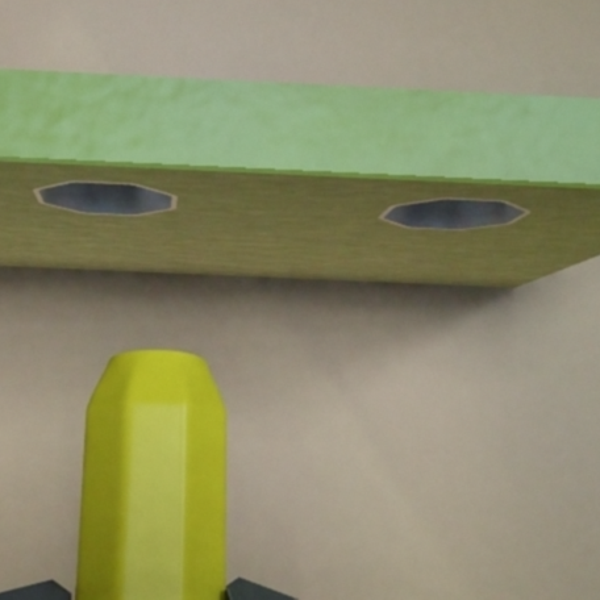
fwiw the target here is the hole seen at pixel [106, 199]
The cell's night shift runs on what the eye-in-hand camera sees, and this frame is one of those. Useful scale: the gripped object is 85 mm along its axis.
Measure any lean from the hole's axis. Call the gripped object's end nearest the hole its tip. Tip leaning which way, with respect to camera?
Away from the camera.
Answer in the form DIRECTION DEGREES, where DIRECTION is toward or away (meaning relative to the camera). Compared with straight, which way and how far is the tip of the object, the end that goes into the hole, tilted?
away 10
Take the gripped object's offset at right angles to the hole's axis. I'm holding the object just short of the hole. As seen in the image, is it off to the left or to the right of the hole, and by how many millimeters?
To the right, 9 mm
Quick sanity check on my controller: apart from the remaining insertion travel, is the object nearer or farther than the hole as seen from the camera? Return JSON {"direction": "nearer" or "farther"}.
{"direction": "nearer"}
